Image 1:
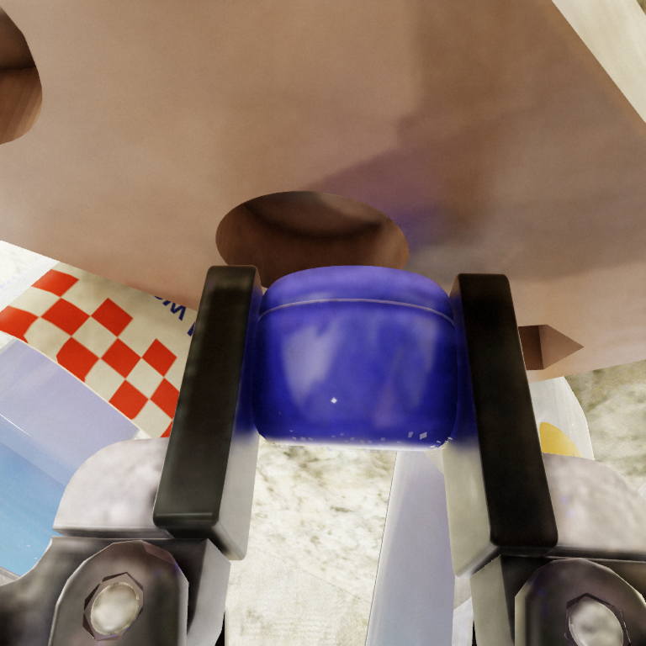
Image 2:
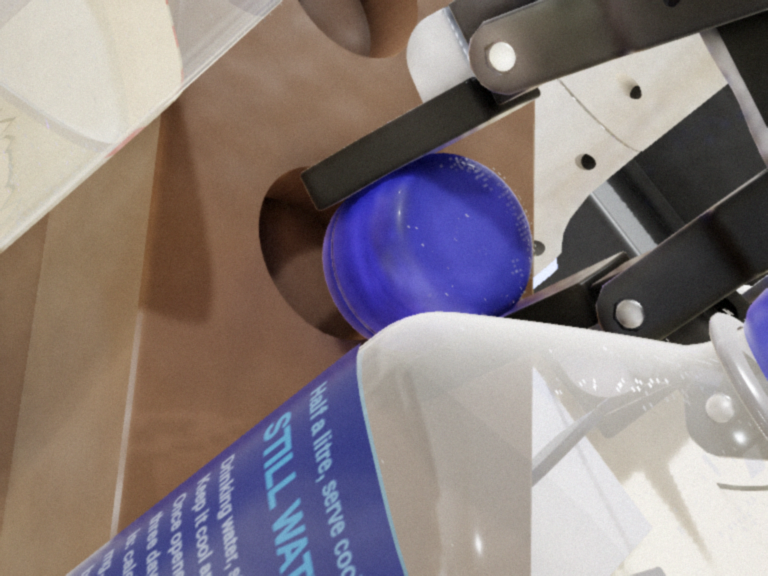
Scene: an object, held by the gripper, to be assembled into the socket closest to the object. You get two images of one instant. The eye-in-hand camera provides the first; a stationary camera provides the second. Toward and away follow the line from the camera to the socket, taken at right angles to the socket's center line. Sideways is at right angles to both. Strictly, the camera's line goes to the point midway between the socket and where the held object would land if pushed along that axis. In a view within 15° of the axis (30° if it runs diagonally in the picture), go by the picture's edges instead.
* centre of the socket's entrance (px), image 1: (312, 253)
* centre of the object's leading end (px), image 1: (355, 295)
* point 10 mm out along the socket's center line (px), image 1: (307, 306)
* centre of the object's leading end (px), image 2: (392, 271)
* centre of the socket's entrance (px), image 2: (334, 253)
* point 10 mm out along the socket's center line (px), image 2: (370, 232)
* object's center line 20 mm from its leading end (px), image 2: (458, 238)
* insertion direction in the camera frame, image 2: [-0.64, 0.34, 0.69]
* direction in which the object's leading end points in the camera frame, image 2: [-0.53, 0.26, 0.81]
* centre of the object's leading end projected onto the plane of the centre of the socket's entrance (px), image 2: (361, 288)
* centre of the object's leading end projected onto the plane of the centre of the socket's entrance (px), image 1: (357, 250)

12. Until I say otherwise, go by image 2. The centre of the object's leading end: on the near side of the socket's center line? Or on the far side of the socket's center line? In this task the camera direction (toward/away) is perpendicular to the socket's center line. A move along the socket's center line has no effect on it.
far side

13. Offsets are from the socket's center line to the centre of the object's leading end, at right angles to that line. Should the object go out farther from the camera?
No

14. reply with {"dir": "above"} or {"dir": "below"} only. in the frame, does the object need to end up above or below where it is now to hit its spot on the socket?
{"dir": "above"}

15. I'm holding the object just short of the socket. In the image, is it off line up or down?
down

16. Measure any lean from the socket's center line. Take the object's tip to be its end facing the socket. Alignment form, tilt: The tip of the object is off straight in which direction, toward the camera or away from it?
The tip is off straight by 10° away from the camera.

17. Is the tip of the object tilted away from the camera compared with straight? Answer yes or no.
yes
